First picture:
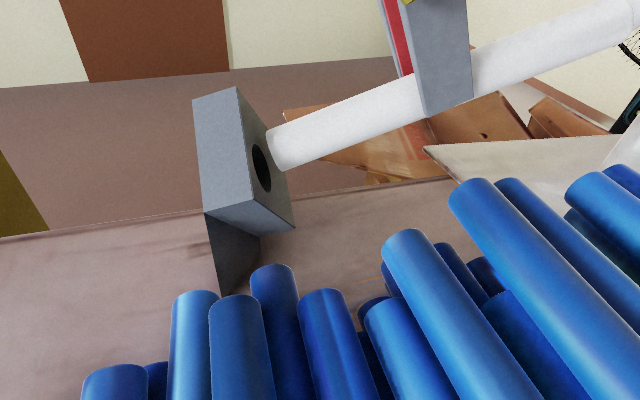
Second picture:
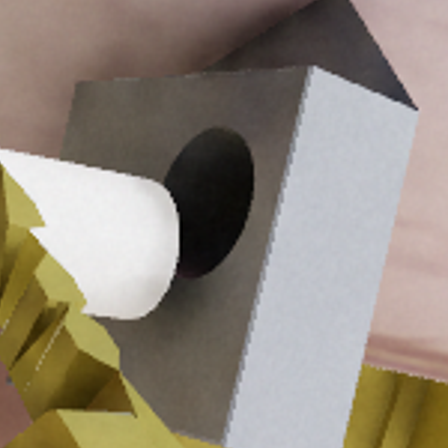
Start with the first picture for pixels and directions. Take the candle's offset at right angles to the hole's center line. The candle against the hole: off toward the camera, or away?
away
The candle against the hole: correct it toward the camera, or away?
toward the camera
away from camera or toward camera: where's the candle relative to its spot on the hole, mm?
away from camera, 9 mm
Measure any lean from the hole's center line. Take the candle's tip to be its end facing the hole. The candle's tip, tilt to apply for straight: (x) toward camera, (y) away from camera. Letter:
y
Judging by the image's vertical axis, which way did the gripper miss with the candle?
Up
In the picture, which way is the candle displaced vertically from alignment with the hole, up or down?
Up
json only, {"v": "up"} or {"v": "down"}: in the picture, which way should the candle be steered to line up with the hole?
{"v": "down"}
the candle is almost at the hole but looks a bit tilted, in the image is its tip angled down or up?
its tip is angled down.
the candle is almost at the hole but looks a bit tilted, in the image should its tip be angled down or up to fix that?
its tip should be angled up.
